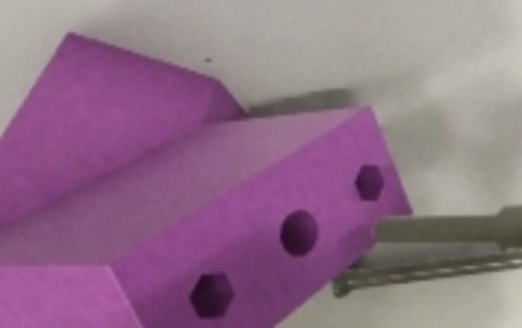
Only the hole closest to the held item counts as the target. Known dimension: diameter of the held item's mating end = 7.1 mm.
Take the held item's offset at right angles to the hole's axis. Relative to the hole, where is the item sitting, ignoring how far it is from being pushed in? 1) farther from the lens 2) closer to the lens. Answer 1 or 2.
2
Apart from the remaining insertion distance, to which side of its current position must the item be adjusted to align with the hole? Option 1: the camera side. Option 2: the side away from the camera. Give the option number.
2
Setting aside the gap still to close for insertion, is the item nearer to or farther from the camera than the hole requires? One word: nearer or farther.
nearer
